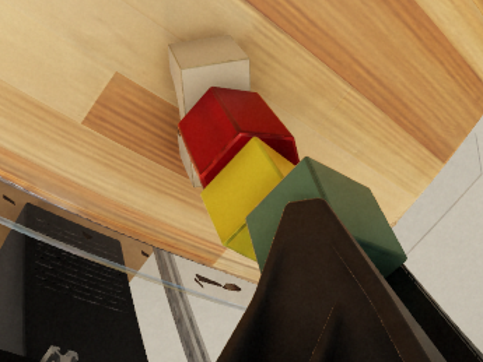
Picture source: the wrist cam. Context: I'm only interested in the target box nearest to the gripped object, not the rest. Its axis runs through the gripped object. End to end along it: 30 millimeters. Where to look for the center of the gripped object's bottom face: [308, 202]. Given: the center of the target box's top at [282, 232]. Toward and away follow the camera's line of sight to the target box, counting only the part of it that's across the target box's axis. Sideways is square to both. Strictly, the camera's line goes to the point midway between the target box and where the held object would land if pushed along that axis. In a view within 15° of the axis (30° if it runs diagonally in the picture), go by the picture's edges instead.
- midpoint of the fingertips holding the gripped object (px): [336, 221]
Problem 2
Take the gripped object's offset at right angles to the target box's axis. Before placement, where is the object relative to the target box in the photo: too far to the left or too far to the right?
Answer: It's too far to the right.
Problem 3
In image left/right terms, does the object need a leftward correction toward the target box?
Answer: Yes
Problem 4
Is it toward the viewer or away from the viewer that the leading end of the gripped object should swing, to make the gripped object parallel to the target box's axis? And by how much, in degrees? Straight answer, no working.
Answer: 3.4° away
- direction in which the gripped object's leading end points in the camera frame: [-0.29, -0.58, 0.76]
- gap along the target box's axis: 5 mm
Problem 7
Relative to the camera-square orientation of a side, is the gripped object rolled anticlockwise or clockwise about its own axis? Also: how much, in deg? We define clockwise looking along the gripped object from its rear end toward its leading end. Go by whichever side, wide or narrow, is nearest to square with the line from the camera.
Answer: 32.1° anticlockwise
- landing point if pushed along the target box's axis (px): [302, 193]
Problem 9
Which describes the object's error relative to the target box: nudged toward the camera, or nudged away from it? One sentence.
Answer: It's nudged toward the camera.
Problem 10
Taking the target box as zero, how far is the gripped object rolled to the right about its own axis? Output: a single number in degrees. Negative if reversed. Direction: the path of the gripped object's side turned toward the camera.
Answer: -9.4
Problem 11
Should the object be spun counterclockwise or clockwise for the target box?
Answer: Clockwise
